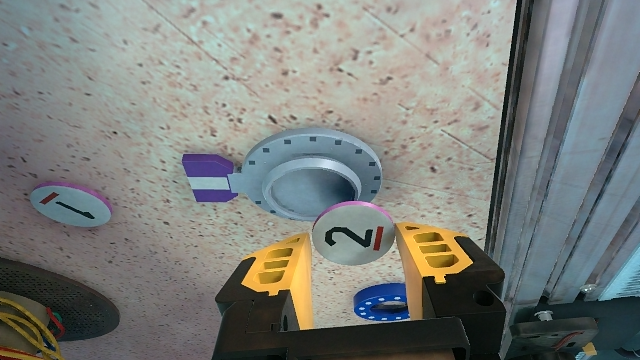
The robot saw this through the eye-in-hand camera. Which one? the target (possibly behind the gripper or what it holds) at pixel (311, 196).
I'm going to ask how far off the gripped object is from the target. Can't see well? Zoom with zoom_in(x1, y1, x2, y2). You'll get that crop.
zoom_in(210, 60, 510, 360)
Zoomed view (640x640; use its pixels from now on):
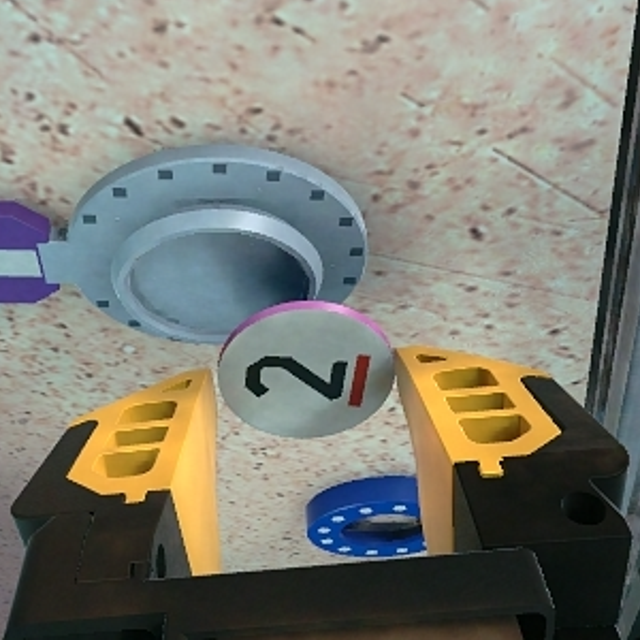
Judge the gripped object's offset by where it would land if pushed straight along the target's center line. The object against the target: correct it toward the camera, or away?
toward the camera
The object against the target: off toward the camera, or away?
away
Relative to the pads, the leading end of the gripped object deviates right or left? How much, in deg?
Can't tell exactly from this view: probably between 21° left and 11° right. I'd look again from closer, or from another side.
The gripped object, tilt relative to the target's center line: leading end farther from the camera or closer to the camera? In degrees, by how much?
farther, 16°
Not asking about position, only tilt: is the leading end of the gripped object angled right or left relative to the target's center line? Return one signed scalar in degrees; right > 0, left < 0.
0
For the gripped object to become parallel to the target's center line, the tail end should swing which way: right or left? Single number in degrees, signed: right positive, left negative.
0
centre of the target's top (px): (217, 291)
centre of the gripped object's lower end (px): (305, 368)
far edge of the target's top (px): (222, 345)
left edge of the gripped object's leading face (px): (218, 370)
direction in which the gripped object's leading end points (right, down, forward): [0.01, -0.58, 0.81]
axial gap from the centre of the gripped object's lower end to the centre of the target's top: 16.5 mm
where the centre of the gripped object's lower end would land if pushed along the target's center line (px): (300, 308)
